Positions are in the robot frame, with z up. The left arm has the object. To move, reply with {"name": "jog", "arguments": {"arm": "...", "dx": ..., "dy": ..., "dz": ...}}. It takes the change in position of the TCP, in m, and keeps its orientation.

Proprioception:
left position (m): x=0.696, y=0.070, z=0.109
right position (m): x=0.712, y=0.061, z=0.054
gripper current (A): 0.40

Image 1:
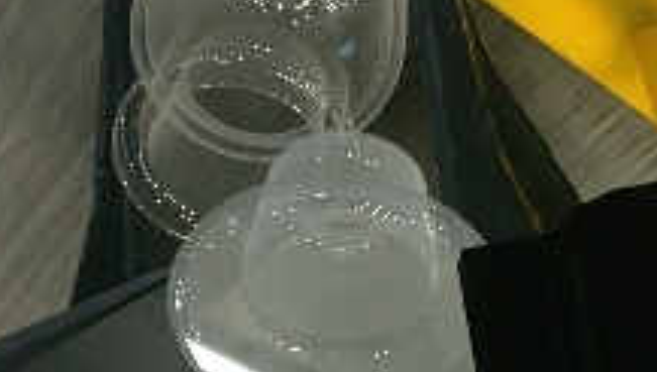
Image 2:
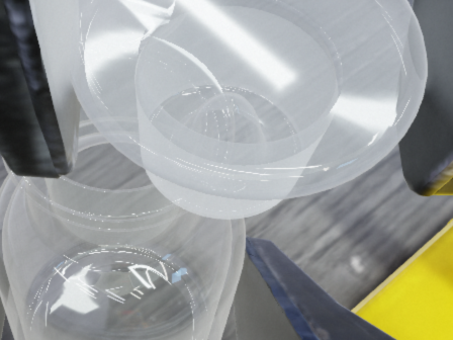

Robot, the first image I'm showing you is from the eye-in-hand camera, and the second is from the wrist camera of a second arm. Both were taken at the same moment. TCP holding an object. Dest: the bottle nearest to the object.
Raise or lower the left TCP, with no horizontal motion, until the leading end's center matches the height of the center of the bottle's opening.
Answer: {"name": "jog", "arguments": {"arm": "left", "dx": 0.000, "dy": 0.000, "dz": -0.002}}

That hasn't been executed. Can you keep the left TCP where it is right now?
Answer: {"name": "jog", "arguments": {"arm": "left", "dx": 0.000, "dy": 0.000, "dz": 0.000}}
